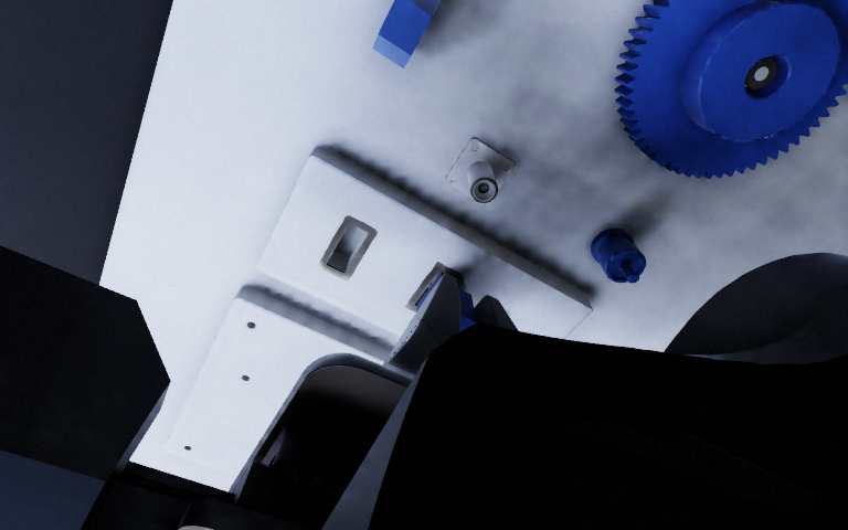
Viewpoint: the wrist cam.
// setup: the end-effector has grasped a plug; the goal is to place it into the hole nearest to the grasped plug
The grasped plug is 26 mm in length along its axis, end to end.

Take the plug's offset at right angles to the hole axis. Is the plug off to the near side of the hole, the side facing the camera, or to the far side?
near
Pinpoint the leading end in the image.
(438, 293)
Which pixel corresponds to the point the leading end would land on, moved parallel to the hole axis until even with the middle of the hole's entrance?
(438, 289)
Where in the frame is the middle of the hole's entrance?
(438, 293)
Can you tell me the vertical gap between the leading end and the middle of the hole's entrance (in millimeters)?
2 mm
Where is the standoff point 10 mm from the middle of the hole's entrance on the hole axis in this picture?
(438, 310)
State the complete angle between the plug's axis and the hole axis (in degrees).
4°
